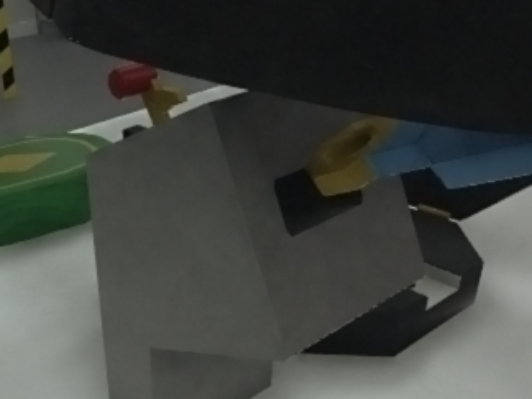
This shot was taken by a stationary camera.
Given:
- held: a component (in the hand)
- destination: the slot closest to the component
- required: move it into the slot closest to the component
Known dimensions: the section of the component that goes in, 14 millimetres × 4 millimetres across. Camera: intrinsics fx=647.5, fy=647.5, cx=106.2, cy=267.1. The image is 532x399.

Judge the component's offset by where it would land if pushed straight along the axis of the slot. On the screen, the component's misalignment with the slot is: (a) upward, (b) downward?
(a) upward
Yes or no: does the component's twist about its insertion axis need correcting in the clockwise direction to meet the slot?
Yes
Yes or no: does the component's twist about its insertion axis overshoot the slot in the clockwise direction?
No
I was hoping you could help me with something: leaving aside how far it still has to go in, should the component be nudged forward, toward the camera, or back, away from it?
back
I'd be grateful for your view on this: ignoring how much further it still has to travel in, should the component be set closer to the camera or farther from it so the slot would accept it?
farther
